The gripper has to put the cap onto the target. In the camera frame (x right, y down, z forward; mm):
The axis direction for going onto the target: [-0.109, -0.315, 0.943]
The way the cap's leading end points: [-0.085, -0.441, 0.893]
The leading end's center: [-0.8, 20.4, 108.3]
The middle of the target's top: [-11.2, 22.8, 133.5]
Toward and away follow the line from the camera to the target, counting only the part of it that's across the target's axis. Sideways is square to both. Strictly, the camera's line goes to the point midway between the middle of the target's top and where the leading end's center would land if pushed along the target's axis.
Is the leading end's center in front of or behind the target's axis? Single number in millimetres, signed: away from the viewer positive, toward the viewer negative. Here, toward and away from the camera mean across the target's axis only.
-10
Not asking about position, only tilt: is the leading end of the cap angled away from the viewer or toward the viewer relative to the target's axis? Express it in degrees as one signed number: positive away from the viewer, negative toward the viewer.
-8
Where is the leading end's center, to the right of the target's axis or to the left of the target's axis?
Right
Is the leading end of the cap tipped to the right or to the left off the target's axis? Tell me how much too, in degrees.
2 degrees right
